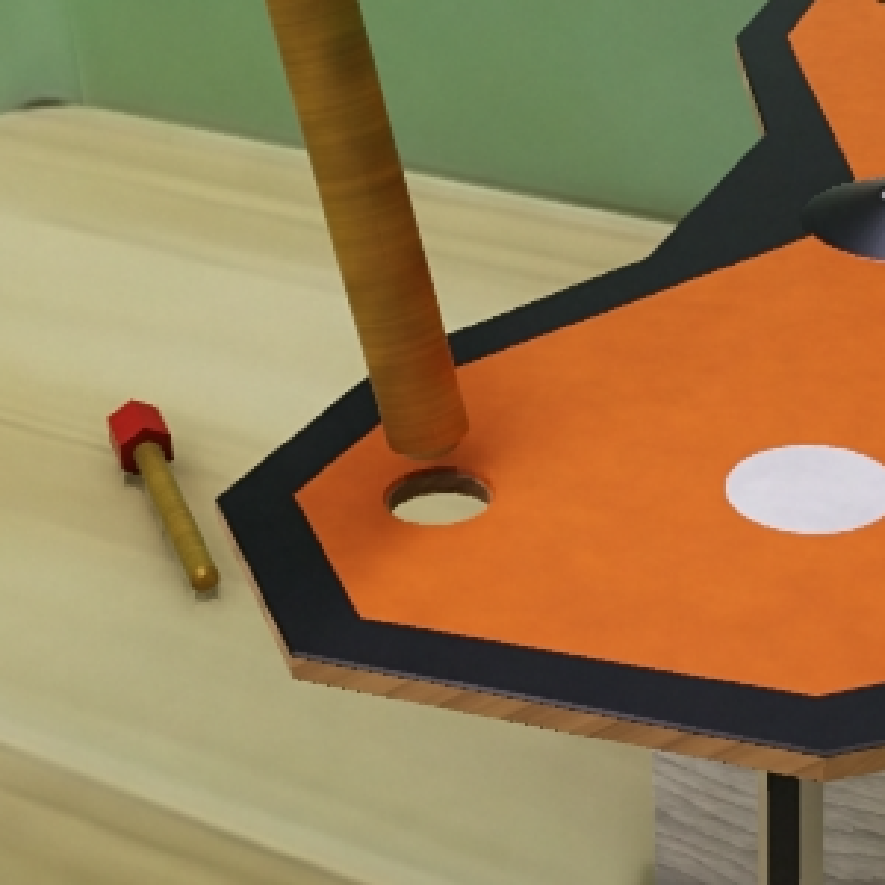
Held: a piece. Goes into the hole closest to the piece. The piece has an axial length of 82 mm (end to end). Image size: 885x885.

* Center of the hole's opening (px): (439, 495)
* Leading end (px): (433, 449)
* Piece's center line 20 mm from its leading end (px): (380, 255)
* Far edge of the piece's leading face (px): (432, 432)
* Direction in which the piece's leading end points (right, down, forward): [0.24, 0.91, 0.34]
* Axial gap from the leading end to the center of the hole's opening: 0.38 cm
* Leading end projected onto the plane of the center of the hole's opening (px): (435, 483)
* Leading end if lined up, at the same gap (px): (436, 461)
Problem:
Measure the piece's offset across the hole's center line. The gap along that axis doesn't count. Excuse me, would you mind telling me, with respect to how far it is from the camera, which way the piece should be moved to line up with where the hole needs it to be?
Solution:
Nearer the camera
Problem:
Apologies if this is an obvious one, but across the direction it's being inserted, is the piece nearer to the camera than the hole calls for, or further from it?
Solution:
further
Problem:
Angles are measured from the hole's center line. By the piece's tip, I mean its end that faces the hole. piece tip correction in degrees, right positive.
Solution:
-10
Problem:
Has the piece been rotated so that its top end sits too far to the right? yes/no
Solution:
no
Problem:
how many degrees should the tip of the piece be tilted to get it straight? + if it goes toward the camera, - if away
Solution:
-6°
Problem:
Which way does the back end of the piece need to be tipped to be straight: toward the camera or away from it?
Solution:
The back end needs to be tipped toward the camera.
